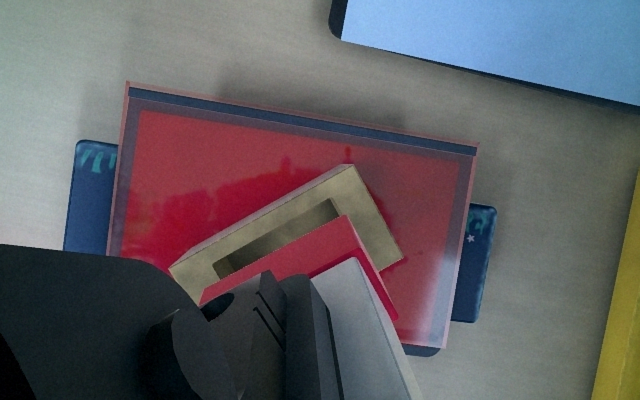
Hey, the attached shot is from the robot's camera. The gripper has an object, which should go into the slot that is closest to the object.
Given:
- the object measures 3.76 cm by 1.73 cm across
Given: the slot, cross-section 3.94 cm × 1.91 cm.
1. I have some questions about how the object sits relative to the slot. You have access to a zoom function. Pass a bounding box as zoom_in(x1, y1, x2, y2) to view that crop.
zoom_in(160, 90, 450, 380)
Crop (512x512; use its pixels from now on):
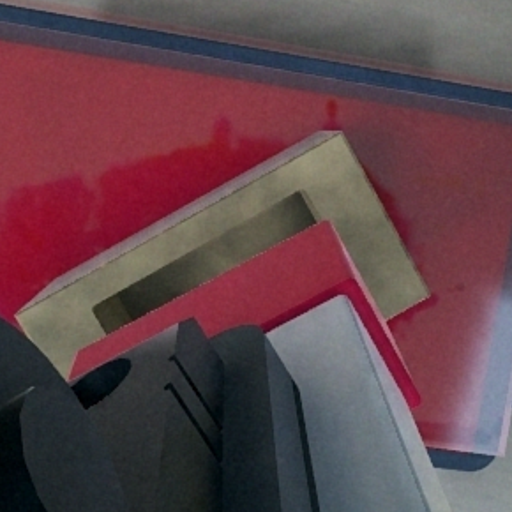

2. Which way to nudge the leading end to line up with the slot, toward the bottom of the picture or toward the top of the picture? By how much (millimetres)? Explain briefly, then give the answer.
Leading end at (232, 336), slot at (226, 298)
Gap along the axis ≈ 25.0 mm
Pushed straight in, it lands at (230, 298)
Its miss has a component of 0.5 px toward the bottom of the picture
Scale that way ≈ 6.08 px/mm
Offset = 0.5 / 6.08 = 0.1 mm
Answer: up, 0.1 mm

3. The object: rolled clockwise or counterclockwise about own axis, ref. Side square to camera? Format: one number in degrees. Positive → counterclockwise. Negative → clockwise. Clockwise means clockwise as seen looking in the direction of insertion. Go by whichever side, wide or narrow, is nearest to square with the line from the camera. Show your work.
Across its leading end, its midline runs from (109, 401) to (357, 270)
Square to the camera, that would run from (88, 345) to (372, 328)
So it's rolled about 27° counterclockwise
Answer: 27

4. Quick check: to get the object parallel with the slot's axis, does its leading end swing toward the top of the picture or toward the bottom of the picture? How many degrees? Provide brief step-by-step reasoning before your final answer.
Leading end at (232, 336)
10 mm back along its center line: (234, 373)
If it were straight, that would be at (232, 357)
The difference has a component of 16.5 px toward the bottom of the picture
At about 8.13 px/mm, that's 16.5 / 8.13 = 2.0 mm
Its rear end leans asin(2.0 / 10) = 12° that way, so its leading end points toward the top of the picture
Answer: down, 12°
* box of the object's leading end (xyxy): [74, 215, 386, 450]
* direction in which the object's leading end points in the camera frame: [-0.08, -0.28, 0.96]
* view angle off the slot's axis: 12°
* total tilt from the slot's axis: 12°
